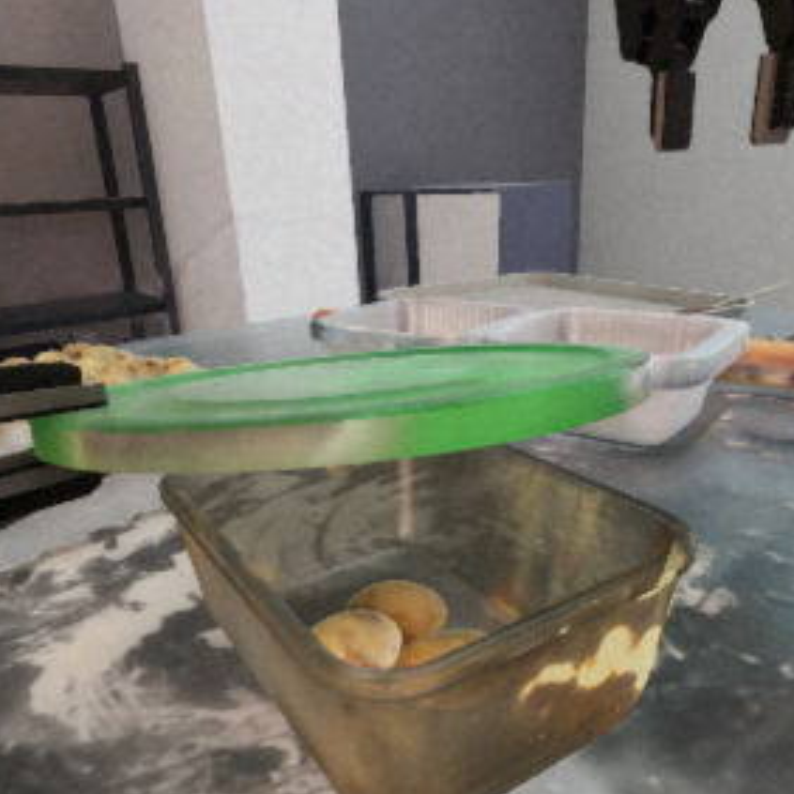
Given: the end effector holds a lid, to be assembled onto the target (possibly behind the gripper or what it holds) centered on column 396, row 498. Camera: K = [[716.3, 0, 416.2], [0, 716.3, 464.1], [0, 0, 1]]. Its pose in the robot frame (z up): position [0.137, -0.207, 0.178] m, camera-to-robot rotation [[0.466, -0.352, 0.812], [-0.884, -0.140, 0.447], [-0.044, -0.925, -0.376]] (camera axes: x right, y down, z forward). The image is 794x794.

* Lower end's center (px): [352, 402]
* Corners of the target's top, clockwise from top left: [142, 470], [415, 404], [734, 536], [352, 718]
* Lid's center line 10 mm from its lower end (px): [349, 373]
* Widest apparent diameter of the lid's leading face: 618 px
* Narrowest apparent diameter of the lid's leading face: 88 px
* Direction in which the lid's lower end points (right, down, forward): [0.08, 0.97, 0.22]
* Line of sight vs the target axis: 65°
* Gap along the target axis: 35.8 mm
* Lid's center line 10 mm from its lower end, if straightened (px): [350, 374]
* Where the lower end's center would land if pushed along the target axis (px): [360, 496]
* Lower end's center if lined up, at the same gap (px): [390, 403]
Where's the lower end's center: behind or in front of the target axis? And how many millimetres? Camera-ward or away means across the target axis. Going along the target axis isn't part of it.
Unclear from this view: somewhere between 0.0 mm and 11.0 mm behind. I'd look again from closer, or from another side.
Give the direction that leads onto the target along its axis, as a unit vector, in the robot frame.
[0.00, 0.00, -1.00]
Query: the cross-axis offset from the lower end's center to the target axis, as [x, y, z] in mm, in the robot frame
[3.8, -13.0, 0.0]
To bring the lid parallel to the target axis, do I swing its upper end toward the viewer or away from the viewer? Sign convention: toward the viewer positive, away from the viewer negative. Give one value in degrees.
9
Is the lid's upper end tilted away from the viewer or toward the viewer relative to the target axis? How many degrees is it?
9° away
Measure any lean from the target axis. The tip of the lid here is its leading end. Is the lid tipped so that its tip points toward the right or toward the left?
Its tip points toward the right.
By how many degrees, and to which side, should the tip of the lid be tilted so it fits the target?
2° to the left
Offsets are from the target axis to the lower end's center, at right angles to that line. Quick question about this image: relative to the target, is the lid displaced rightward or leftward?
It's displaced leftward.
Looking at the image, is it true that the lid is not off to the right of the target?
Yes
